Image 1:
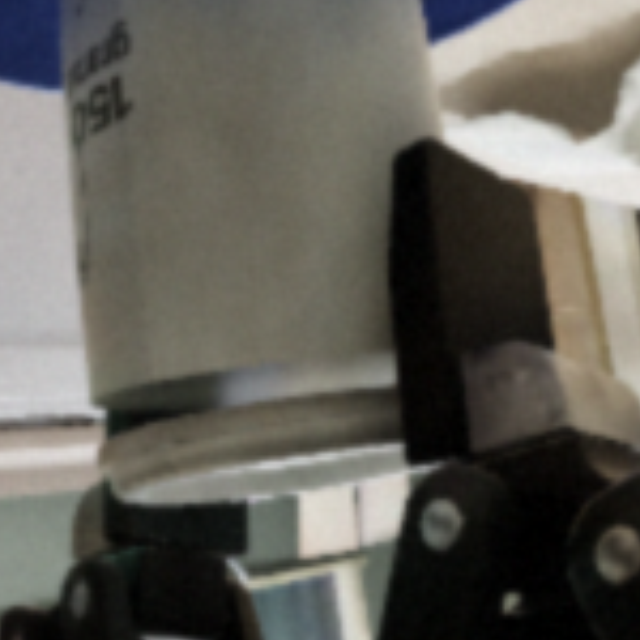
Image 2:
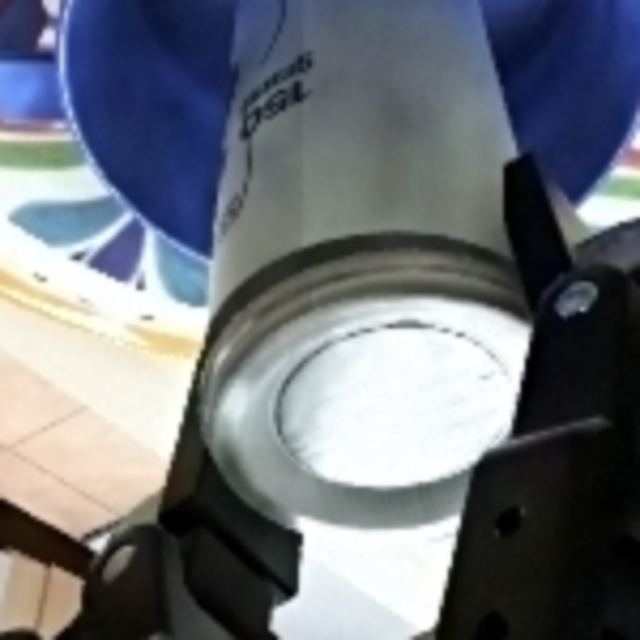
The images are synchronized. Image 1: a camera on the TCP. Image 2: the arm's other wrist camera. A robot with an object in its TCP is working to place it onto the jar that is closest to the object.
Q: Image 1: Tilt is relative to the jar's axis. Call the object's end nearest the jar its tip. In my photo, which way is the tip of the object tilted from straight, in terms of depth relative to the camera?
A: Away from the camera
